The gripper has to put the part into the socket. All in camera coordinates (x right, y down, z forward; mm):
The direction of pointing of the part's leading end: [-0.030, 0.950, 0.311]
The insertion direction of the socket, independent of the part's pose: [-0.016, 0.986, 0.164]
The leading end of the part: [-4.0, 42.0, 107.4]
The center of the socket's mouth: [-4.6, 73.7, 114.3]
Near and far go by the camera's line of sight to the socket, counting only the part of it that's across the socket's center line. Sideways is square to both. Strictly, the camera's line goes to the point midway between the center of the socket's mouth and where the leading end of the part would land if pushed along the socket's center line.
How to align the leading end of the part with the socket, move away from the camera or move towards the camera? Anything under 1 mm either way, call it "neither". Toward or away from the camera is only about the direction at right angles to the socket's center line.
away

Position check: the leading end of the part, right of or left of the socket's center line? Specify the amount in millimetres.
0.1 mm right

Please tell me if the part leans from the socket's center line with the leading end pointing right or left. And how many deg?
1 deg left

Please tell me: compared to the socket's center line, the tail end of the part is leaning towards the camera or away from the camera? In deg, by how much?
9 deg towards
